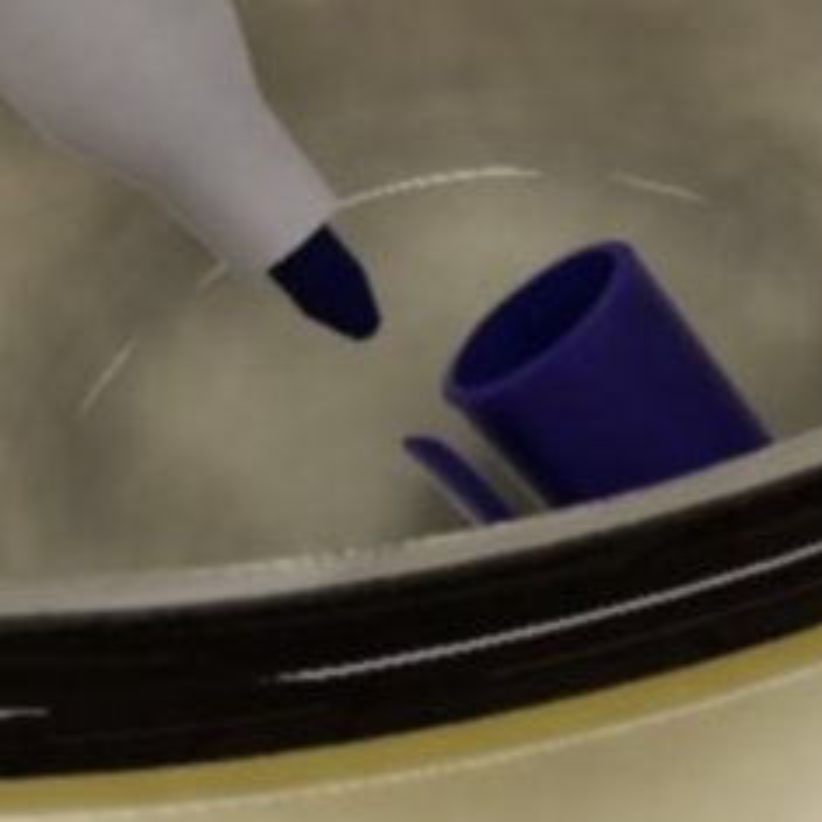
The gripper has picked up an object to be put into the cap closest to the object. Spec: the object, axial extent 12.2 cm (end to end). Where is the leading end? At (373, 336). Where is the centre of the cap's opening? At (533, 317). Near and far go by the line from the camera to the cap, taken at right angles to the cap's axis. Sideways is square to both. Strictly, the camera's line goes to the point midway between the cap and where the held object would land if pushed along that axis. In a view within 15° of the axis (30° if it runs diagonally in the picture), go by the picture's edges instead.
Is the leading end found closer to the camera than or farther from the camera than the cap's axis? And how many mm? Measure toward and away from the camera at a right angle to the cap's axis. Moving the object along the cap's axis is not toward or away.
Closer, 3 mm
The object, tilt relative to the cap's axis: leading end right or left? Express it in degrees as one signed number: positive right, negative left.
0
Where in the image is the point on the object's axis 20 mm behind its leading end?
(136, 65)
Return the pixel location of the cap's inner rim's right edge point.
(610, 252)
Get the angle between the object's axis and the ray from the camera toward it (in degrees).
76°
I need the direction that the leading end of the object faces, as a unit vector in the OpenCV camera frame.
[0.58, 0.73, 0.36]
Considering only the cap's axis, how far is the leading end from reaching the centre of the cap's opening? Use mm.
7 mm
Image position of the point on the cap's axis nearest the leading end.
(468, 239)
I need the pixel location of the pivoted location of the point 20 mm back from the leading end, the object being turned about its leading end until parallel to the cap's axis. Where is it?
(134, 67)
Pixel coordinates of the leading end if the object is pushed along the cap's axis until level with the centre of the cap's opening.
(443, 415)
